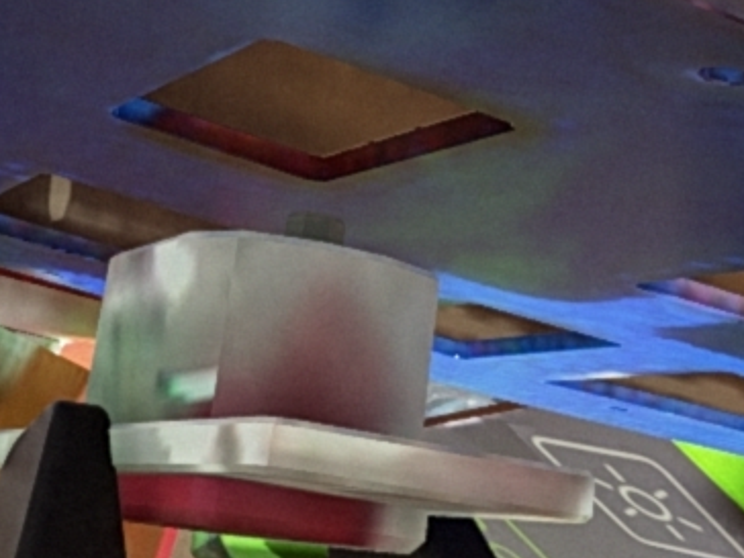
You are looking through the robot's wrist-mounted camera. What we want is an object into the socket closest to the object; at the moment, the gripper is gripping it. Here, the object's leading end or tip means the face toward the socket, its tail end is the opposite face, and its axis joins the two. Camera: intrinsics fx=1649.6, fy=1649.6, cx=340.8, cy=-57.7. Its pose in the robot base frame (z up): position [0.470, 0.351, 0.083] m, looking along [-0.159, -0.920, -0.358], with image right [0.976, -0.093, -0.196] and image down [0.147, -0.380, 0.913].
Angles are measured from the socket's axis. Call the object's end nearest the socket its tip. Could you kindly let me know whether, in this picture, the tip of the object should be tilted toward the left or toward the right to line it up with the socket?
The tip should be tilted toward the right.
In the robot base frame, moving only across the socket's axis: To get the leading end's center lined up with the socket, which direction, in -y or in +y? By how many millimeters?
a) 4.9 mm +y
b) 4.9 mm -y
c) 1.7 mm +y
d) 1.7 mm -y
c
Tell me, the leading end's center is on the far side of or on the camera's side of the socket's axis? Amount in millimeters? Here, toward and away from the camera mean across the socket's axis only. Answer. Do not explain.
Far side, 1.7 mm
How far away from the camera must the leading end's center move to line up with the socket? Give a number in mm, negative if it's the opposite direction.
-1.7
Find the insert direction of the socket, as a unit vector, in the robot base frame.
[0.00, 0.00, -1.00]
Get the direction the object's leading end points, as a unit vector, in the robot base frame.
[-0.08, 0.01, -1.00]
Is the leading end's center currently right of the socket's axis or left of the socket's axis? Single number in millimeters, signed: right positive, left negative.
0.2
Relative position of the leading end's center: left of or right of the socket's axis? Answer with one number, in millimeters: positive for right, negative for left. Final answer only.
0.2
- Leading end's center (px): x=274, y=228
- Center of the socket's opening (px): x=296, y=117
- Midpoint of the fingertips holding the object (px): x=258, y=442
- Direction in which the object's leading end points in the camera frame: [0.12, -0.93, 0.36]
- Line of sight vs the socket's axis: 75 degrees
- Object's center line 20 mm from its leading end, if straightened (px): x=215, y=502
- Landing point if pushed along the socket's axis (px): x=297, y=123
